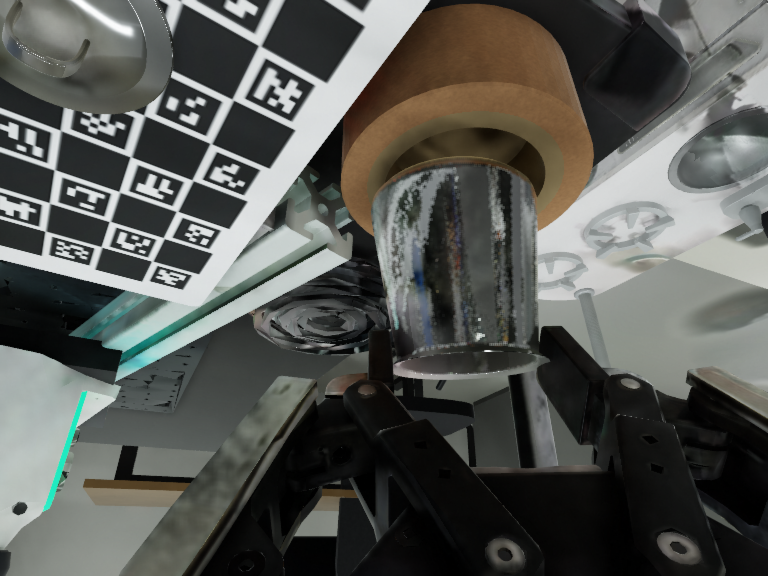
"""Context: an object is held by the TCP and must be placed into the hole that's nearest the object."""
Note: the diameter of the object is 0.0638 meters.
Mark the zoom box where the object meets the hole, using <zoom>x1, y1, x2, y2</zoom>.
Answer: <zoom>240, 20, 640, 420</zoom>
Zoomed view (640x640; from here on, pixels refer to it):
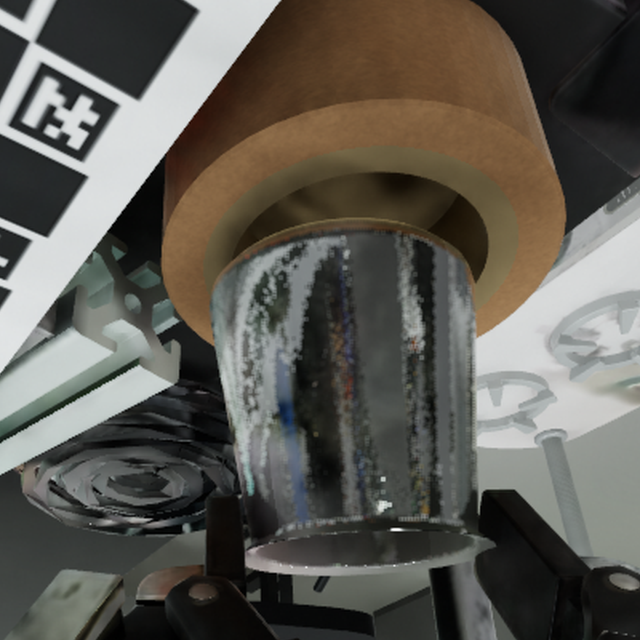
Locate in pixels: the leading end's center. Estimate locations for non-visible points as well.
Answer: (337, 282)
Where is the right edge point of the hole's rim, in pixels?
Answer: (488, 251)
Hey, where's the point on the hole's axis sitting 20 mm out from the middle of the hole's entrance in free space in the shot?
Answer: (364, 333)
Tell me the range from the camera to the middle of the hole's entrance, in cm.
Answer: 20.1 cm
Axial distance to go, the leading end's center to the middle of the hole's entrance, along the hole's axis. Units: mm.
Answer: 6.9 mm
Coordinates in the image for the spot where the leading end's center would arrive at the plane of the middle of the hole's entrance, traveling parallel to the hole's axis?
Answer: (334, 261)
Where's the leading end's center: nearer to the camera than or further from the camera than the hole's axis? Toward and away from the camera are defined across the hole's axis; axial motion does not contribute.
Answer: nearer
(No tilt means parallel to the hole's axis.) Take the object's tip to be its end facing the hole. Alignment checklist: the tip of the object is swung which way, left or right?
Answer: right
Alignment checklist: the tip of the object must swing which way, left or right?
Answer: left
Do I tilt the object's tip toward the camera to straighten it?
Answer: No.
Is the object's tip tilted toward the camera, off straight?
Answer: Yes.
